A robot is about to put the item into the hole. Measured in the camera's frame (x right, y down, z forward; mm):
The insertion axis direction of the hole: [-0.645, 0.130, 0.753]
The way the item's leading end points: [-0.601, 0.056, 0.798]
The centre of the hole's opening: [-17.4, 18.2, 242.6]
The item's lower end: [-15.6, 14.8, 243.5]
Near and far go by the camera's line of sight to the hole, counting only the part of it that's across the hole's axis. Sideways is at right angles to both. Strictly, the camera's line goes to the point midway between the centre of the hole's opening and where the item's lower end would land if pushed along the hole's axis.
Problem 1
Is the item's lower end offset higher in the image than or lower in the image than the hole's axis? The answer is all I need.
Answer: Higher

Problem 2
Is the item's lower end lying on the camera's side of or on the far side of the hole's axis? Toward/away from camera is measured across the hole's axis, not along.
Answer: Far side

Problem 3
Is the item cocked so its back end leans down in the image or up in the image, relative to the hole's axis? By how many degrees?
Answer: Down, 4°

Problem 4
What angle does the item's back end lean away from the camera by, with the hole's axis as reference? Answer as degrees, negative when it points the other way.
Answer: -4
